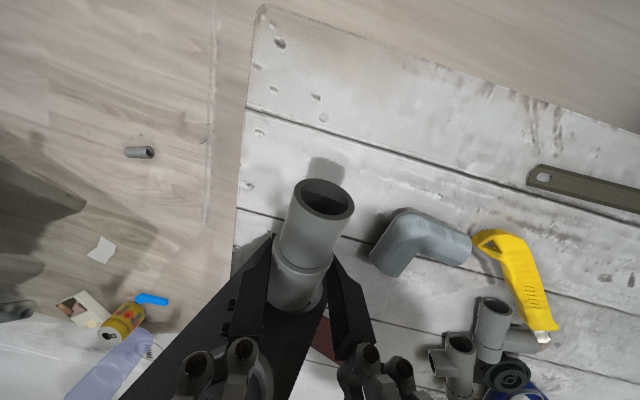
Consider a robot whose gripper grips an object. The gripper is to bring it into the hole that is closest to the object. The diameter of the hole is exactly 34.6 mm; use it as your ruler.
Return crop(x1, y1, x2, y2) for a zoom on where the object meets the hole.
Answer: crop(180, 140, 410, 370)
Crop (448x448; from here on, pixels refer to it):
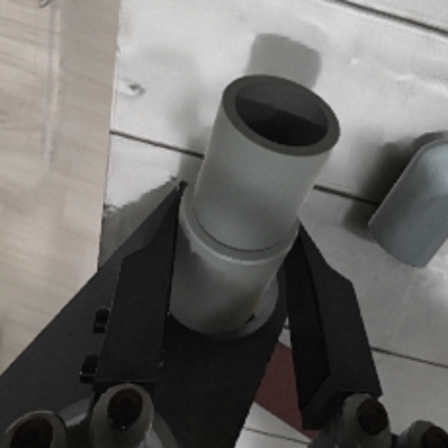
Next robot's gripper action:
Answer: Swing the object's tail end 2° left, pivoting on its leading end. Move the object 3.2 mm right and 5.6 mm away from the camera. Then guide it straight in.
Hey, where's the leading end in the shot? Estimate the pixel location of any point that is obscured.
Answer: [211, 282]
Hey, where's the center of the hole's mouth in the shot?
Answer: [222, 280]
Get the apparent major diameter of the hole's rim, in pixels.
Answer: 97 px
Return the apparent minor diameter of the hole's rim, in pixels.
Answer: 88 px
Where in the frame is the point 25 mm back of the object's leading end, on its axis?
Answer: [229, 240]
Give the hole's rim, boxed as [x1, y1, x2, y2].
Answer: [172, 239, 268, 328]
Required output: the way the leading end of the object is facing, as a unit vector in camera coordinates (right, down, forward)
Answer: [-0.30, 0.74, 0.60]
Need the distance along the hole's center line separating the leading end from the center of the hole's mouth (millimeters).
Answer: 5.4 mm
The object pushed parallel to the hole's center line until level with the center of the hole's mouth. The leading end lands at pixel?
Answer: [209, 291]
